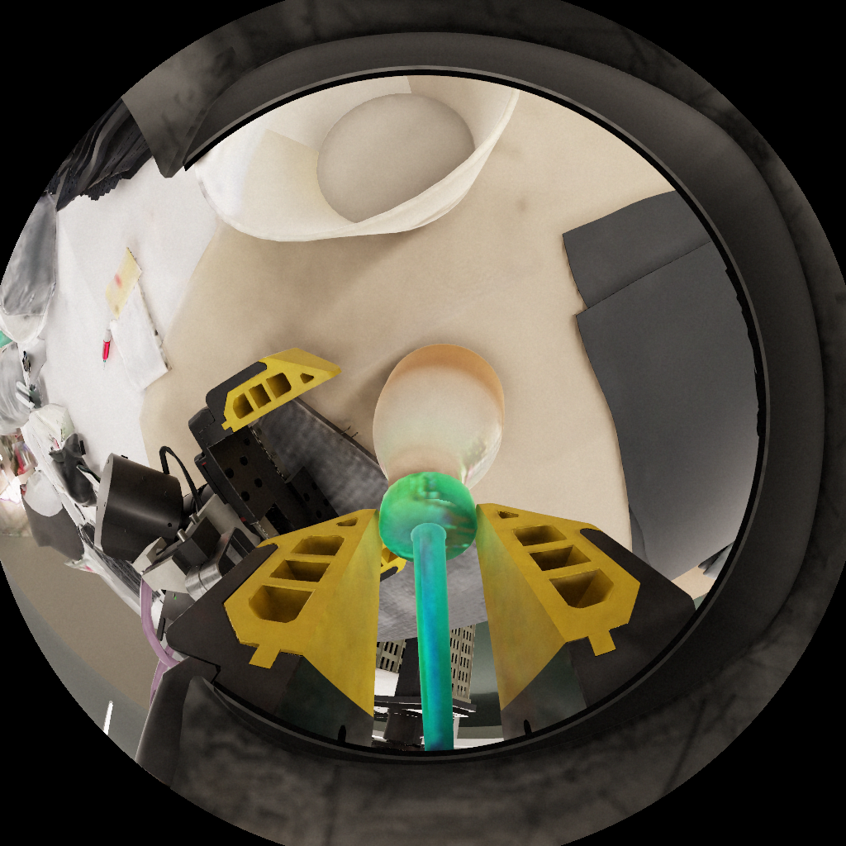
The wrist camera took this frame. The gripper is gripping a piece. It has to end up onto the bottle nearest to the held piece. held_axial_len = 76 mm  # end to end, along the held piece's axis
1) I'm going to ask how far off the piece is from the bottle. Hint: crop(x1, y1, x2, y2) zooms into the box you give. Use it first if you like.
crop(170, 350, 600, 780)
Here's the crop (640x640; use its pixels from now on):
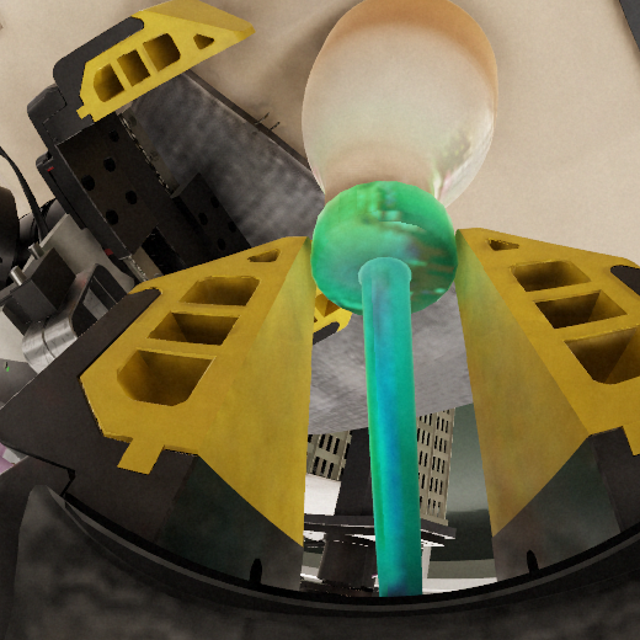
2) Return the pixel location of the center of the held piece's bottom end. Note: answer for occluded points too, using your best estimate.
(383, 237)
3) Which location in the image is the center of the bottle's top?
(373, 215)
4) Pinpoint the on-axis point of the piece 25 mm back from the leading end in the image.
(386, 320)
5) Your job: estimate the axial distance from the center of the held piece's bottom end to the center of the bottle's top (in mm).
5.0
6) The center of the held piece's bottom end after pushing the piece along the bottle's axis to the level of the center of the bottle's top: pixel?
(386, 222)
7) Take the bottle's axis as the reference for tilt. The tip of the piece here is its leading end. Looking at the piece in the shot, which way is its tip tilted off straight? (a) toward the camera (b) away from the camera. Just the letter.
b
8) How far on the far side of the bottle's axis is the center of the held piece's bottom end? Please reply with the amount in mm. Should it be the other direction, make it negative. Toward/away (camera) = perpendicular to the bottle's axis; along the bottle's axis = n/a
1.3
